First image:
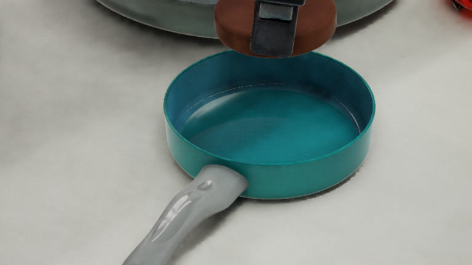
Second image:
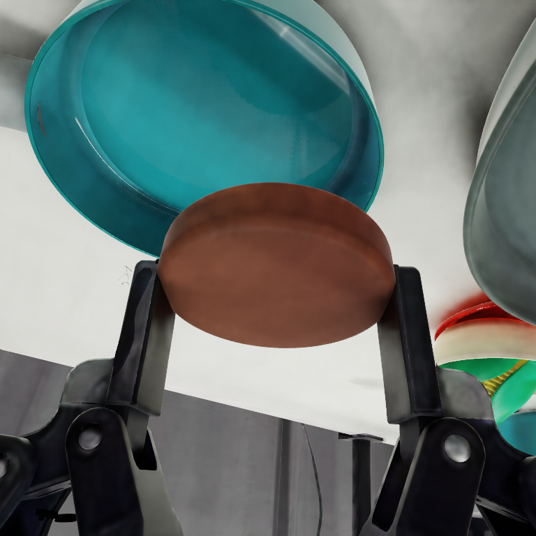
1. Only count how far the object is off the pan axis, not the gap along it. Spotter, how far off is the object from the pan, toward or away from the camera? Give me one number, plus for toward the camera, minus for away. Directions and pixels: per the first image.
-24.4 mm

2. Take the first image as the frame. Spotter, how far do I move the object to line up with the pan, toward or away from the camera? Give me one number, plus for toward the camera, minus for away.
+24.4 mm

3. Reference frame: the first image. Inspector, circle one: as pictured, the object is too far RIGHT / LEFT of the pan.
Right

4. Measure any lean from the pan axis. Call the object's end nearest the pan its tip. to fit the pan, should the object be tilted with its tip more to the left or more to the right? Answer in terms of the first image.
left

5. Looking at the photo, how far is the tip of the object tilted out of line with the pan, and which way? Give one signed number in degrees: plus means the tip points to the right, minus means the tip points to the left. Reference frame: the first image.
1.9°
